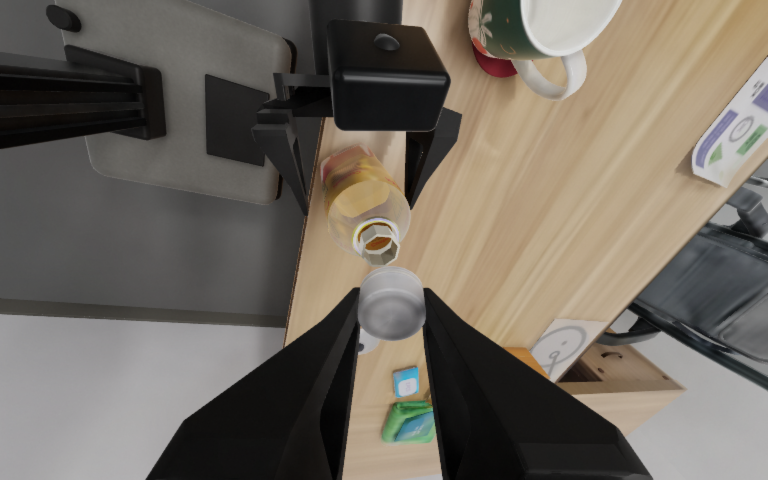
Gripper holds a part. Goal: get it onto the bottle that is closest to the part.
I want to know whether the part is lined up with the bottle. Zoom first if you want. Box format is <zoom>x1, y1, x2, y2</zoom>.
<zoom>330, 200, 480, 350</zoom>
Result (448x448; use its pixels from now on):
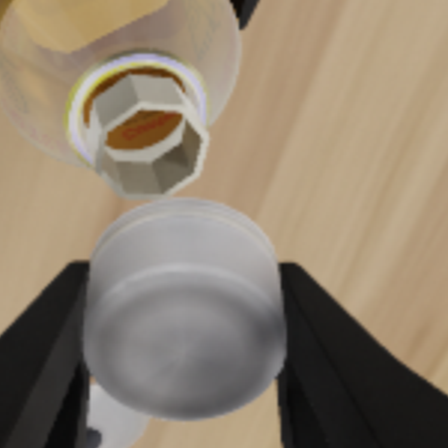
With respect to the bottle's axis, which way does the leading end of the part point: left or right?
right
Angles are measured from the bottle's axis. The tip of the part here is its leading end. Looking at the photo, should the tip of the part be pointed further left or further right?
It should be pointed further left.
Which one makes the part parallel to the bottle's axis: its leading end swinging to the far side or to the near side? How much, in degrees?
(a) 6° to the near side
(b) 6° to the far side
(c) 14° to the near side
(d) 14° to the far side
a
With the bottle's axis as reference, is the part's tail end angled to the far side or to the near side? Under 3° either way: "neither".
near side
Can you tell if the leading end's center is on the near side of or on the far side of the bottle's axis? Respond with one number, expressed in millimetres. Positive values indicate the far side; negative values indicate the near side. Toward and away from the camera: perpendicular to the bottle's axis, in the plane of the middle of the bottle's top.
-1
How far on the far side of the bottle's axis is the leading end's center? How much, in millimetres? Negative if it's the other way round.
-1
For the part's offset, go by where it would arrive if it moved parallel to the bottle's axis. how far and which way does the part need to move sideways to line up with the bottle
2 mm right
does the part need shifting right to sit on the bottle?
yes
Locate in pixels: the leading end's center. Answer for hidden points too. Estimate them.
(183, 277)
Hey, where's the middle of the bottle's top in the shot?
(152, 153)
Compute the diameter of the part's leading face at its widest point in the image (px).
192 px
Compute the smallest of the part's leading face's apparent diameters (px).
152 px
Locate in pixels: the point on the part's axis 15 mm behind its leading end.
(184, 348)
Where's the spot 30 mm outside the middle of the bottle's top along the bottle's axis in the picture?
(186, 248)
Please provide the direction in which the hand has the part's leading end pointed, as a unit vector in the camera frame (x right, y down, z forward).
[0.02, -0.46, 0.89]
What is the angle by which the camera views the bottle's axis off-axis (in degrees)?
34°
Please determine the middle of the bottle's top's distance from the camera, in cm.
14.9 cm
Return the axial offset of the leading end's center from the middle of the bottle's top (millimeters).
37 mm
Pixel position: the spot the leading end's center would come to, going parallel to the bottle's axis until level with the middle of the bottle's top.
(140, 153)
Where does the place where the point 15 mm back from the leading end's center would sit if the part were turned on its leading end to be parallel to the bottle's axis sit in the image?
(207, 349)
